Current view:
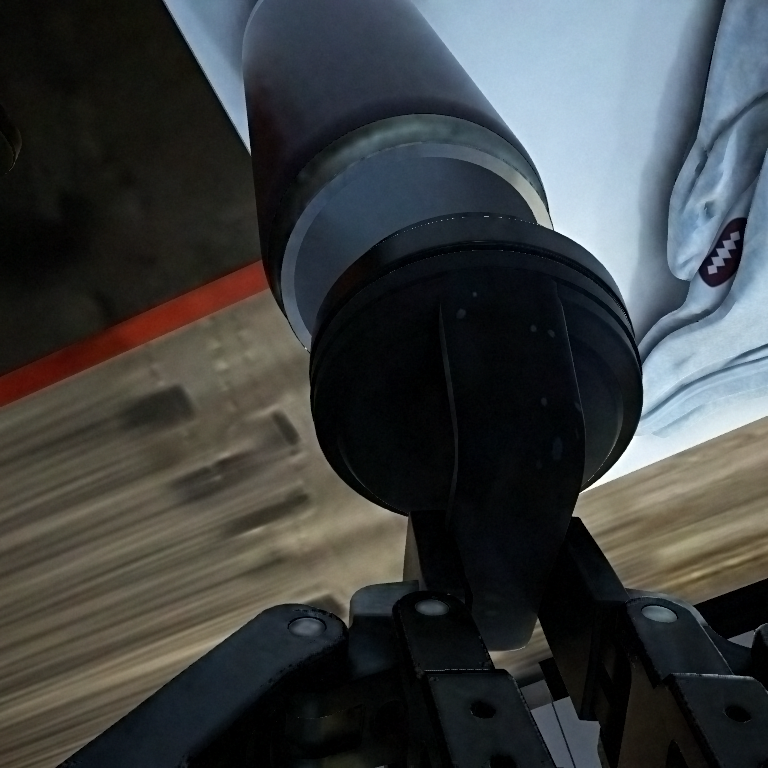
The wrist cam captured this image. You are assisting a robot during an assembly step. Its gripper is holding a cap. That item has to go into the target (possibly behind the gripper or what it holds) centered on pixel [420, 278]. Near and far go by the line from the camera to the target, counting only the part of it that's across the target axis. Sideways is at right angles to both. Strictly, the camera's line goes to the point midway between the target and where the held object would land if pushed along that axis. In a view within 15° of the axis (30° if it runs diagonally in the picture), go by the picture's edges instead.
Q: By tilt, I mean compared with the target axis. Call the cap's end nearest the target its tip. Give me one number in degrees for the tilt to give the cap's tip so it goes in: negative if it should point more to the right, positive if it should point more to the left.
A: +10°

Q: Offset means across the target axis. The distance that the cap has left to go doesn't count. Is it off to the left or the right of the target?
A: right

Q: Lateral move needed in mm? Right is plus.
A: -5.6 mm

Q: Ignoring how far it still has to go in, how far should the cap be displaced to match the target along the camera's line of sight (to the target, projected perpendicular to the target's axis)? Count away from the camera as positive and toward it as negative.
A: -2.7 mm

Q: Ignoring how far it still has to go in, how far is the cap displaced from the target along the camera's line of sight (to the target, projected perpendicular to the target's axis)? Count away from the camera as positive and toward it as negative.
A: +2.7 mm

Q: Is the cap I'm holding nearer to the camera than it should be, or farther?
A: It's farther than it should be.

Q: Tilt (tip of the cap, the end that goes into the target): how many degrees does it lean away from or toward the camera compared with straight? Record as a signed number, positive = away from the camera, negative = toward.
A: -2°

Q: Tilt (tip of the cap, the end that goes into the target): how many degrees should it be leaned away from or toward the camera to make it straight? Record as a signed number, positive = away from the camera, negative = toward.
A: 2°

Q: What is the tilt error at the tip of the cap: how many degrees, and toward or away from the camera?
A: 2° toward the camera
